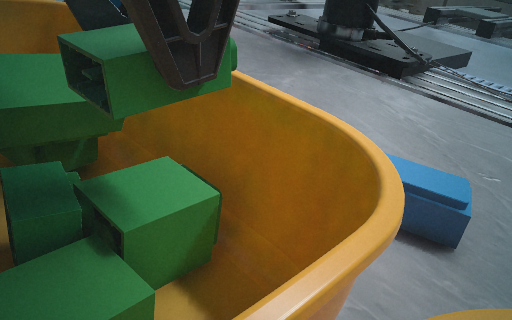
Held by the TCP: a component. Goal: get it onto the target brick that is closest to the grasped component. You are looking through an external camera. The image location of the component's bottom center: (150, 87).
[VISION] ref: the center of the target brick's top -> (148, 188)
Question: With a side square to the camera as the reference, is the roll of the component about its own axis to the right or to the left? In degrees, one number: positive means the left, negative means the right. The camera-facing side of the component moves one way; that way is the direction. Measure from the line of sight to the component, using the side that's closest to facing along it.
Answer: -26

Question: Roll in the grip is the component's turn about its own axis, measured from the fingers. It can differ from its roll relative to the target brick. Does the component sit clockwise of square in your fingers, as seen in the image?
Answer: Yes

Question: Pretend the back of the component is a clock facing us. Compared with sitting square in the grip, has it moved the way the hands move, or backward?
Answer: It has moved the way the hands move, 2°.

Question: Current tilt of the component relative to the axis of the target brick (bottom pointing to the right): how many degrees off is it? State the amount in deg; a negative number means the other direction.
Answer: 9

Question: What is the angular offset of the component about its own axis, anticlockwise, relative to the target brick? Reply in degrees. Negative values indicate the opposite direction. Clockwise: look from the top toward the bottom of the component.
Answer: -5

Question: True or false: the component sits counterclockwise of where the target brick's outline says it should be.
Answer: False.

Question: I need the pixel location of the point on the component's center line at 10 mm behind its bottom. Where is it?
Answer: (146, 54)

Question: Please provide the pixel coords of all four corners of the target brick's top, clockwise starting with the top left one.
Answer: (71, 183), (167, 155), (221, 193), (123, 233)

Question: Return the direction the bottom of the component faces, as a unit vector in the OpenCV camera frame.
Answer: [0.00, 0.87, 0.50]

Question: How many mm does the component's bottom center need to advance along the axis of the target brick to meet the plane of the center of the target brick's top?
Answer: 36.9 mm

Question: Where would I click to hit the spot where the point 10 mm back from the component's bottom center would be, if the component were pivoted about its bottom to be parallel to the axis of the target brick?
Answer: (151, 55)

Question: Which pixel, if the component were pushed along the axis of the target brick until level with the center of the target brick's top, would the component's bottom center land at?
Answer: (146, 188)

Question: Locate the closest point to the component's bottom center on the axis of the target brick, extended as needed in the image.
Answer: (152, 87)
